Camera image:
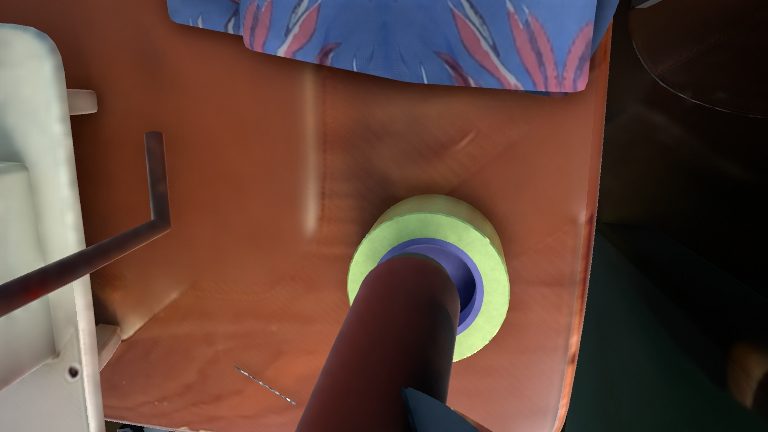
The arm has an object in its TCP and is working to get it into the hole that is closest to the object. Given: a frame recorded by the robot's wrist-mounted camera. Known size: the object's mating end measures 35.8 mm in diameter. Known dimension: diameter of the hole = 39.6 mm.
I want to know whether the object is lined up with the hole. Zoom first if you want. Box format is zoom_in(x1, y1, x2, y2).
zoom_in(230, 132, 530, 432)
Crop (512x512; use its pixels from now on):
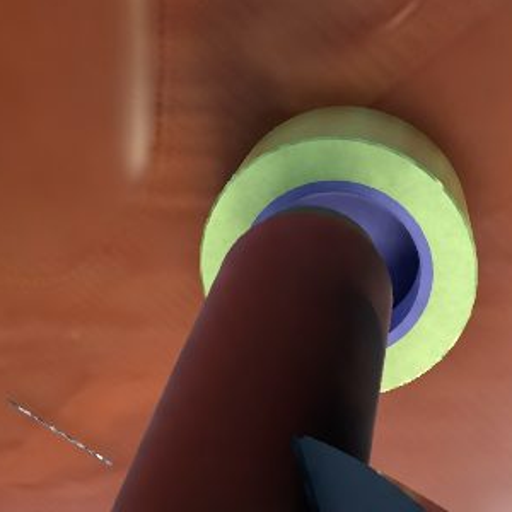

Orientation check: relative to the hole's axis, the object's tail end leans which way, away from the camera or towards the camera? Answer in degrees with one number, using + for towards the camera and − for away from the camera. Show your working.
If it were straight, the object would be seen about 23° from end-on
It's seen about 22° from end-on
Its tail end leans 23 - 22 = 1° towards the camera, so its leading end points away from the camera
So: 1

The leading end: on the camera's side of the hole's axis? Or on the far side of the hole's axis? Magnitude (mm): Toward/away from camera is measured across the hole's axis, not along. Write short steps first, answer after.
Leading end at (310, 274), hole at (334, 272)
Gap along the axis ≈ 11.7 mm
Pushed straight in, it lands at (316, 255)
Its miss has a component of 11.7 px towards the camera
Scale that way ≈ 4.0 px/mm
Offset = 11.7 / 4.0 = 2.9 mm
So: 2.9 mm to the camera's side

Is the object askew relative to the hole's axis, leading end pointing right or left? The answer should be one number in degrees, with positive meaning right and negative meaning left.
0
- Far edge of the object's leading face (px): (294, 338)
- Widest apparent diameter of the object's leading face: 144 px
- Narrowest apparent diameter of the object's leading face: 134 px
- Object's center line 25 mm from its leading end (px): (295, 321)
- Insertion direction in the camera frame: [0.17, -0.24, 0.96]
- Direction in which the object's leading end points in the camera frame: [0.17, -0.21, 0.96]
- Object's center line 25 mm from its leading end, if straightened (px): (295, 324)
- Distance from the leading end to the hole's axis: 5.9 mm
